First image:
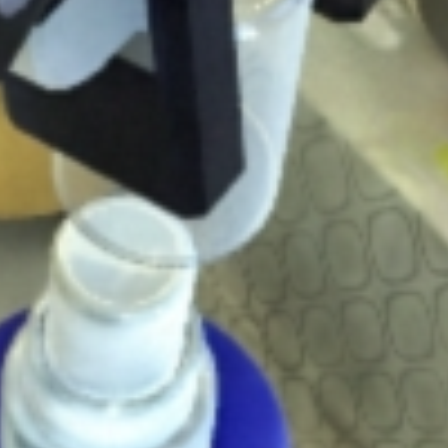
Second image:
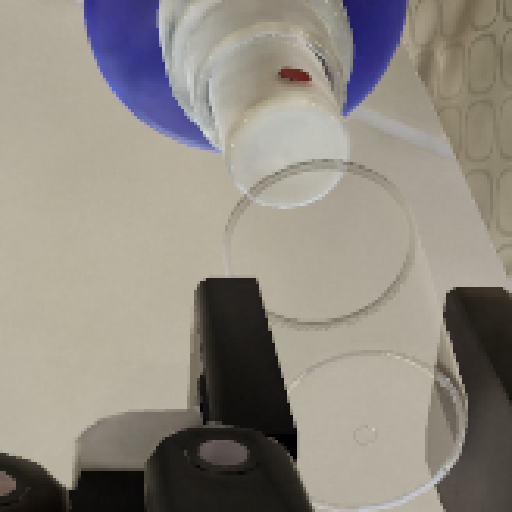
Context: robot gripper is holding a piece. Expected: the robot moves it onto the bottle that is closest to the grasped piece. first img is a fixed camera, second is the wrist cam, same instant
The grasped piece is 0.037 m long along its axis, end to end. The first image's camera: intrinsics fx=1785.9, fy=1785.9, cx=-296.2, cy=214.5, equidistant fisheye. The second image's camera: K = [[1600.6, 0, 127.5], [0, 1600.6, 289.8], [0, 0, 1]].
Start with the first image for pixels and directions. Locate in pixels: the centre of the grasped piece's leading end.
(165, 168)

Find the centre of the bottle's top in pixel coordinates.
(123, 254)

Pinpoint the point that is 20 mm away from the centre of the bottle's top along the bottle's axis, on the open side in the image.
(129, 152)

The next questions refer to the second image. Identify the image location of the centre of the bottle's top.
(288, 154)

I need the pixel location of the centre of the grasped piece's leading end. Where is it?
(319, 246)

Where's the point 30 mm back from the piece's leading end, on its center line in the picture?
(354, 394)

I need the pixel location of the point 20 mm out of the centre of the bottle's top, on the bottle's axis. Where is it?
(309, 228)

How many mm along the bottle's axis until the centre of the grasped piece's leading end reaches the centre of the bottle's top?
18 mm

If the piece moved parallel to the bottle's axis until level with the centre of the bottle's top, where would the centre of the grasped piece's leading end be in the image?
(300, 178)

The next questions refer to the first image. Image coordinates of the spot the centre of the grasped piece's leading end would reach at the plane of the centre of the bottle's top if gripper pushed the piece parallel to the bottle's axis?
(157, 258)

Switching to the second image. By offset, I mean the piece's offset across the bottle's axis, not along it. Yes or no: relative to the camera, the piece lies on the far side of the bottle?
Yes

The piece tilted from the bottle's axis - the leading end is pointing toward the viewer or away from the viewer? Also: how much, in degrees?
Toward, 1.7 deg

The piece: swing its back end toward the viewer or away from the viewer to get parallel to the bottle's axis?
Toward

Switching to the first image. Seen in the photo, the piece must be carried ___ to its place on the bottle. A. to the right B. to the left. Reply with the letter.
B

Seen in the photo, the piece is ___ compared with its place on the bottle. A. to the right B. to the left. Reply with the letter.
A
